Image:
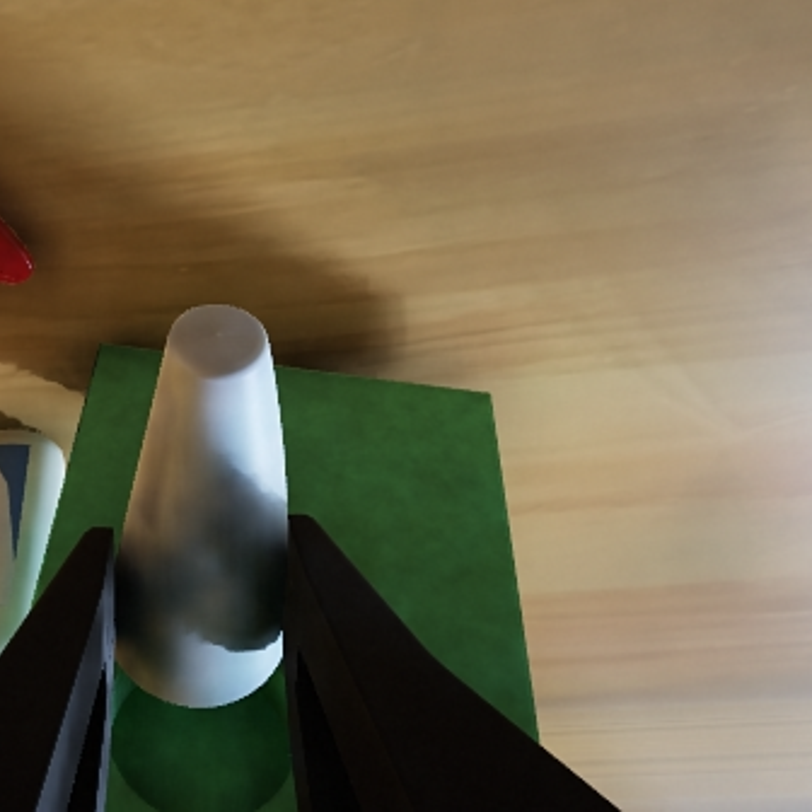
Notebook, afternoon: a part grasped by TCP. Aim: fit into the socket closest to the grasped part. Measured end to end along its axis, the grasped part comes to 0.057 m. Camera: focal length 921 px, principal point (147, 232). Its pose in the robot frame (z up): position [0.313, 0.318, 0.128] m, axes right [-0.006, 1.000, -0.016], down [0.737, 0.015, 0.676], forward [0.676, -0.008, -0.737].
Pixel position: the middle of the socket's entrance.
(202, 719)

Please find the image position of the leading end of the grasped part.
(195, 621)

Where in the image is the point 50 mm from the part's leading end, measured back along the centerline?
(214, 381)

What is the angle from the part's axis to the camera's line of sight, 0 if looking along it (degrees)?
25°

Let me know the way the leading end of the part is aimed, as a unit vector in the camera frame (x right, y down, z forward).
[0.00, 0.73, 0.68]

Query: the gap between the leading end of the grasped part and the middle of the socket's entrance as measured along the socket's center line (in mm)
30.0 mm

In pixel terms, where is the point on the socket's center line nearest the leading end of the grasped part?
(212, 630)

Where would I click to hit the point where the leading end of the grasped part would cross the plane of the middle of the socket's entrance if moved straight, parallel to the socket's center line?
(187, 710)

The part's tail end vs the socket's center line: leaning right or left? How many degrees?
0°

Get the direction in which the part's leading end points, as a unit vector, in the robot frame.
[1.00, 0.01, 0.00]

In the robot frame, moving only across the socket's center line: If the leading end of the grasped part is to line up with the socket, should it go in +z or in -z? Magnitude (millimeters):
+z, 1.2 mm

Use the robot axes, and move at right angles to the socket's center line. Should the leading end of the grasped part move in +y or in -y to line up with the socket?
+y

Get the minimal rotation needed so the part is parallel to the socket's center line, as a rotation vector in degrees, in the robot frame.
[0, 0, 0]

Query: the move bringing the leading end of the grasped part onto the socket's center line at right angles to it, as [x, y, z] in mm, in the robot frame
[0.0, 2.2, 1.2]

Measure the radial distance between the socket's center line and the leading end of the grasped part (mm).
2.5 mm
